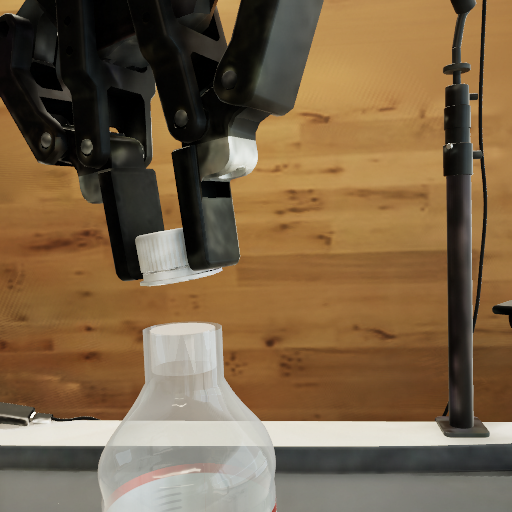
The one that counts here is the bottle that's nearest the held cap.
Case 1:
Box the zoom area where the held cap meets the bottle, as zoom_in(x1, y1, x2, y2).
zoom_in(100, 190, 290, 380)
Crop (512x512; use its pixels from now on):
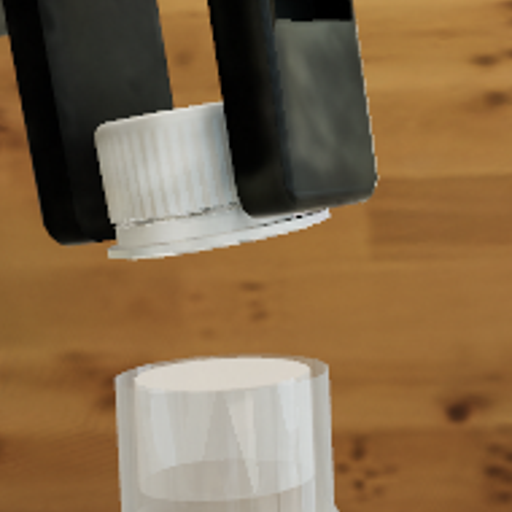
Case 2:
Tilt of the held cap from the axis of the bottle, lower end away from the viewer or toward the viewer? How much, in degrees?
1° toward
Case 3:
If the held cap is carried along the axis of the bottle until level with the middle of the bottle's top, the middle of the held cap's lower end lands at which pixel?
(227, 380)
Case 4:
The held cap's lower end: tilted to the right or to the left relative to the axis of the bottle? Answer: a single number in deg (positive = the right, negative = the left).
+8
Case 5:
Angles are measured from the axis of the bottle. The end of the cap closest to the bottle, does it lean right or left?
It leans right.
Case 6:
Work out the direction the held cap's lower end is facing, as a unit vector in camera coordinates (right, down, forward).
[0.17, 0.98, 0.05]
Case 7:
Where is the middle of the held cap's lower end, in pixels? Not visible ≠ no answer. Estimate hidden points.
(221, 240)
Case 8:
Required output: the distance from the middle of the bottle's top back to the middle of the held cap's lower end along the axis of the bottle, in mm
17.4
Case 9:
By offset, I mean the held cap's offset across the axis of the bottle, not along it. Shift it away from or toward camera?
Away
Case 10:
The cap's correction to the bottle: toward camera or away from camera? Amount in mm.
Away from camera, 5.4 mm.
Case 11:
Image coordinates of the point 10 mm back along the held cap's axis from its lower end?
(206, 159)
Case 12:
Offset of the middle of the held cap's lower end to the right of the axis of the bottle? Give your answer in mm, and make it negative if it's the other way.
+0.5
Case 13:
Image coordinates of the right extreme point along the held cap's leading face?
(330, 219)
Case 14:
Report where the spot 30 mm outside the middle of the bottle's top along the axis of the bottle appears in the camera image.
(212, 136)
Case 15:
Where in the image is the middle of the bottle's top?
(222, 372)
